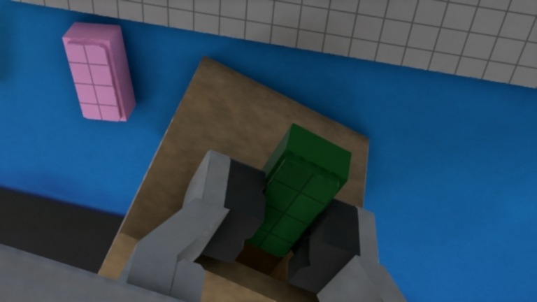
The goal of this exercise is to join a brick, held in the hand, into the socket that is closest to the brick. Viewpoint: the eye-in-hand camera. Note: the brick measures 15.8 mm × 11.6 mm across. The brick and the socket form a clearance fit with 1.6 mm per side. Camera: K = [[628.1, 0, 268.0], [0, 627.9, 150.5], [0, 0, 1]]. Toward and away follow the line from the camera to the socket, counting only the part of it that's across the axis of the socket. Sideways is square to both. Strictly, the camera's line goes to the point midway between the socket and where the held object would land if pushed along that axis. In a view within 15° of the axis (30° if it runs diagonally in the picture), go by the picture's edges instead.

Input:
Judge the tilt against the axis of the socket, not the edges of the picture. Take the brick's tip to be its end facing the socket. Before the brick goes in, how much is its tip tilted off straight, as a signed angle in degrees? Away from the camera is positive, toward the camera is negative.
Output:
-2°

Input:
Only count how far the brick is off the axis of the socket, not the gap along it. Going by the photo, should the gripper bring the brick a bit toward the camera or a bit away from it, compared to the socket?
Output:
A bit toward the camera, 0.7 mm.

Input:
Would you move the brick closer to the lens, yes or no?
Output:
Yes

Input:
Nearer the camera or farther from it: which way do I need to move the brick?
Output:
Nearer the camera.

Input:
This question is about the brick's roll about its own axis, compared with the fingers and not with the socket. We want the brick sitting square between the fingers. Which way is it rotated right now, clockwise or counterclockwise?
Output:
Right now it's rotated clockwise, by 8°.

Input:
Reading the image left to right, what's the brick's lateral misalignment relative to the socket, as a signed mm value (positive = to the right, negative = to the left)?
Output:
-2.4 mm
